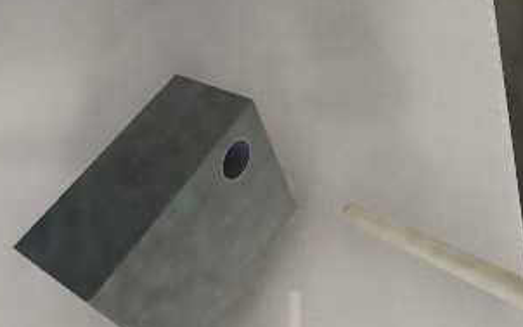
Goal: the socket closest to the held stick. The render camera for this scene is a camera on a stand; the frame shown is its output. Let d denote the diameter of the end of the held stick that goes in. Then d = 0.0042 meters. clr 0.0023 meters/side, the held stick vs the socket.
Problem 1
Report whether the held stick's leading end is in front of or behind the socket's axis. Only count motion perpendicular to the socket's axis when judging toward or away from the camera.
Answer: behind
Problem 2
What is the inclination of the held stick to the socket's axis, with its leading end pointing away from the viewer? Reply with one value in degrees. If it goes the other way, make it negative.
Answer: 7
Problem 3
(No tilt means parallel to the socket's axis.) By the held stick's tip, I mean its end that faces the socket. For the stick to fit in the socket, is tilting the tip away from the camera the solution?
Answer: No
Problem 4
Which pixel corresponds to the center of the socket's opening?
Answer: (236, 159)
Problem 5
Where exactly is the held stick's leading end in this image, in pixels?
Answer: (346, 209)
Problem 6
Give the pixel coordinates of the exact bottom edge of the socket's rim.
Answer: (228, 179)
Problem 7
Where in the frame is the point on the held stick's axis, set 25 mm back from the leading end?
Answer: (468, 267)
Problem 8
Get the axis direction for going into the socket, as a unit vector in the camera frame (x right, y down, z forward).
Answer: [-0.81, -0.30, 0.51]
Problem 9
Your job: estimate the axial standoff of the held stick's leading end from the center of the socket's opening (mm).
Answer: 23.6 mm
